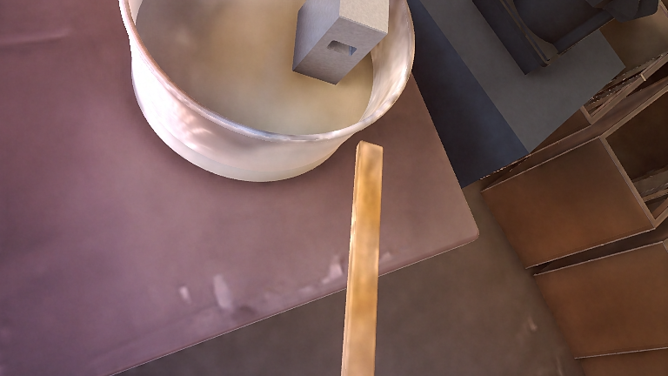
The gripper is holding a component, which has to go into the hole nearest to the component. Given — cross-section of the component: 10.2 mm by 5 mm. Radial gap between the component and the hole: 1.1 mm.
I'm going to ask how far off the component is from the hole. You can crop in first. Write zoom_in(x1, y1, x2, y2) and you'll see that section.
zoom_in(280, 0, 550, 270)
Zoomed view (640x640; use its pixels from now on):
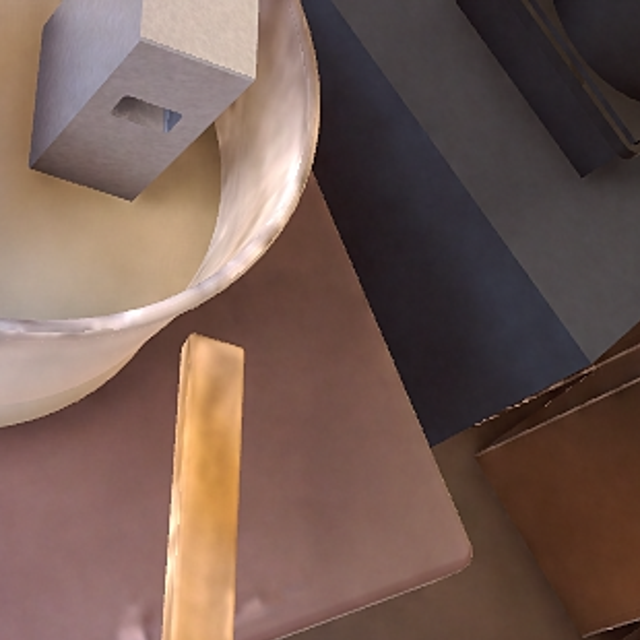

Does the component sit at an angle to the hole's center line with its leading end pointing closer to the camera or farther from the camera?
Farther

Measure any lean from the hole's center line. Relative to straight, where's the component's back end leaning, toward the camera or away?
It's leaning toward the camera.

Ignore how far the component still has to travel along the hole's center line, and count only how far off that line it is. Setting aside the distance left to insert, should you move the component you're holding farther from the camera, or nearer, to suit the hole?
Farther

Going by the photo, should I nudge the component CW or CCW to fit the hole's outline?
Nudge it 6.4° CW.

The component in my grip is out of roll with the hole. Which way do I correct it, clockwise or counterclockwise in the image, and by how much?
Clockwise, by 6.4°.

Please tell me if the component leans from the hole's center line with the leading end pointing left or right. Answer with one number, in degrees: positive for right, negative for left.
0.6

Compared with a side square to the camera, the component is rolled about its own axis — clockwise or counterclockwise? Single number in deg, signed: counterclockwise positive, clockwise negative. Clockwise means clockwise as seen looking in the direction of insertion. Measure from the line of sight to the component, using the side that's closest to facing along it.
-21.9
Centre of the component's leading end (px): (213, 347)
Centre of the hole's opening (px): (146, 114)
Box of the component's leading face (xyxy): [180, 330, 246, 363]
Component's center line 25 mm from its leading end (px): (206, 466)
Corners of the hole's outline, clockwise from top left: (125, 94), (184, 115), (166, 134), (107, 113)
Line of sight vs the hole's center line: 55.6°
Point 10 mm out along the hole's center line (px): (143, 160)
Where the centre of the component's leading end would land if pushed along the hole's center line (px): (225, 98)
